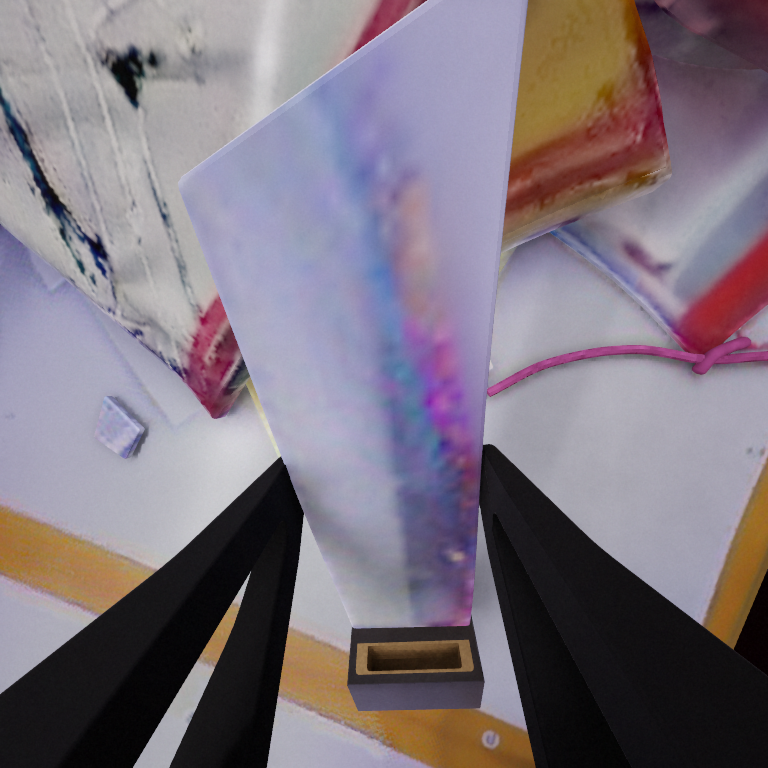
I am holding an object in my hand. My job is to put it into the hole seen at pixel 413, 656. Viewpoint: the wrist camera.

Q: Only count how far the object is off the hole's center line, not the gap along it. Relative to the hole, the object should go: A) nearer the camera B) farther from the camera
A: B
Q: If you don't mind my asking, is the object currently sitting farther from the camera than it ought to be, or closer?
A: closer
